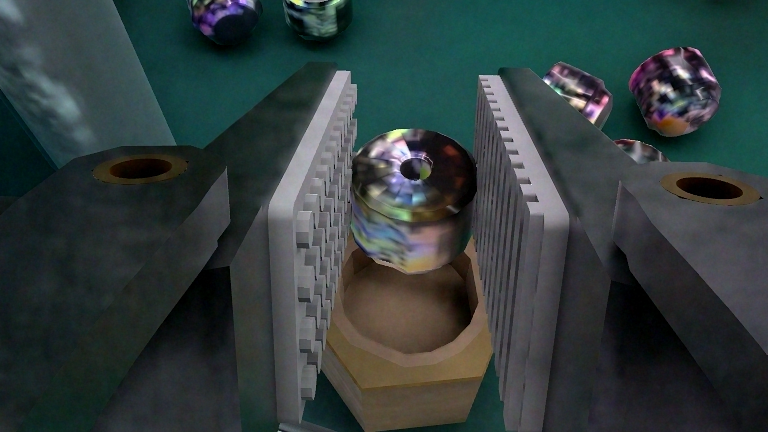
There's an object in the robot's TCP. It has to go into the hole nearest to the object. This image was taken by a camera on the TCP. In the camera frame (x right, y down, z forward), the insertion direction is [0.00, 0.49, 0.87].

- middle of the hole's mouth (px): (409, 286)
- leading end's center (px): (409, 241)
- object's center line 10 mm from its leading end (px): (413, 199)
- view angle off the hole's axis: 23.9 deg
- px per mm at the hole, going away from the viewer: 5.1
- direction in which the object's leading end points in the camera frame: [-0.02, 0.65, 0.76]
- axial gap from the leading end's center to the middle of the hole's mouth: 16 mm
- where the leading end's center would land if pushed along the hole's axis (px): (407, 283)
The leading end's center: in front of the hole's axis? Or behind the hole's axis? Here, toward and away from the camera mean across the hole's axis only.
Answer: behind
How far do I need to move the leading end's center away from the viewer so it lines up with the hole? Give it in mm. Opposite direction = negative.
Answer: -1
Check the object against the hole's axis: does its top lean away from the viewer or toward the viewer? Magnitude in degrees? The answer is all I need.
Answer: 11.4 deg away
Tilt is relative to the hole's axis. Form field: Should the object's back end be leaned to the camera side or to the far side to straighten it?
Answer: The back end should be leaned 11.4° to the camera side.
